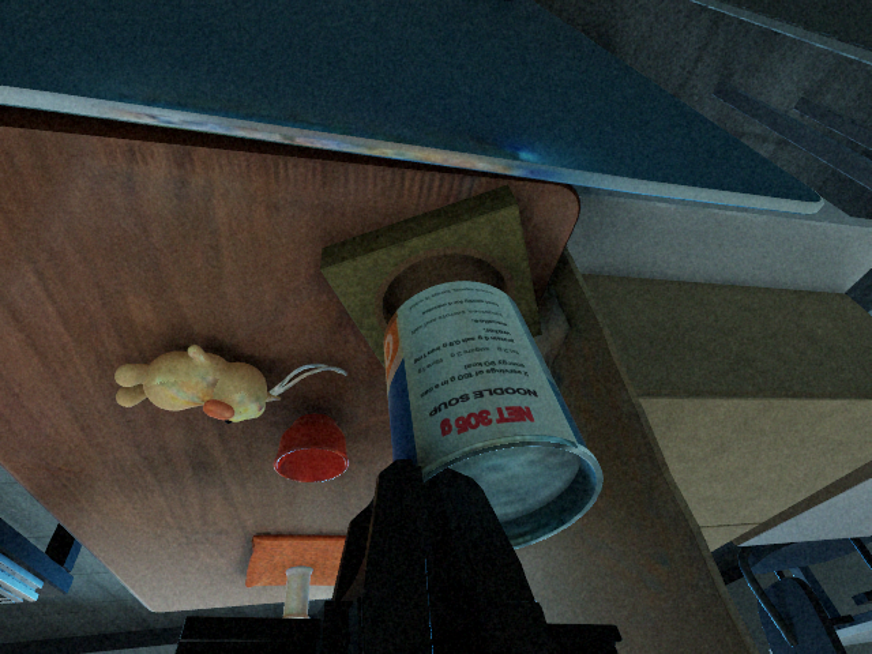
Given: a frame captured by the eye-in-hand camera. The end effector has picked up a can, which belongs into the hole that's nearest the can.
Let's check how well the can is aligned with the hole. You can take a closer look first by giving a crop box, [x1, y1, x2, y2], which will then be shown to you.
[160, 130, 610, 580]
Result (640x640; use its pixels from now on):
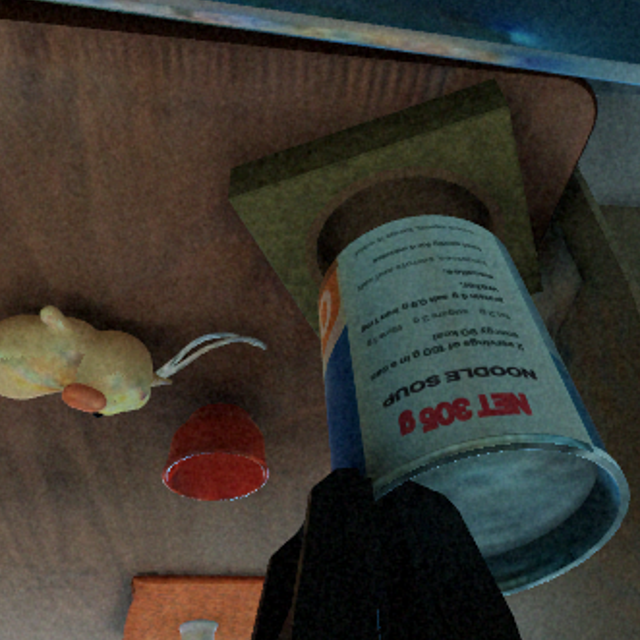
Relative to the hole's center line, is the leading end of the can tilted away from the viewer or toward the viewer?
away
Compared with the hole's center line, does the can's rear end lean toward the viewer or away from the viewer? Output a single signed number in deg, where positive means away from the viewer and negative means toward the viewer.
-6
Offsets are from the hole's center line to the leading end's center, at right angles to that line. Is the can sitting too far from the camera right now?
No
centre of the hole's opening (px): x=406, y=250
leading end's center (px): x=418, y=298
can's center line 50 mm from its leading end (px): x=454, y=428
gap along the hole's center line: 29 mm
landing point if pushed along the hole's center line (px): x=405, y=238
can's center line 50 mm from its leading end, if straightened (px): x=448, y=441
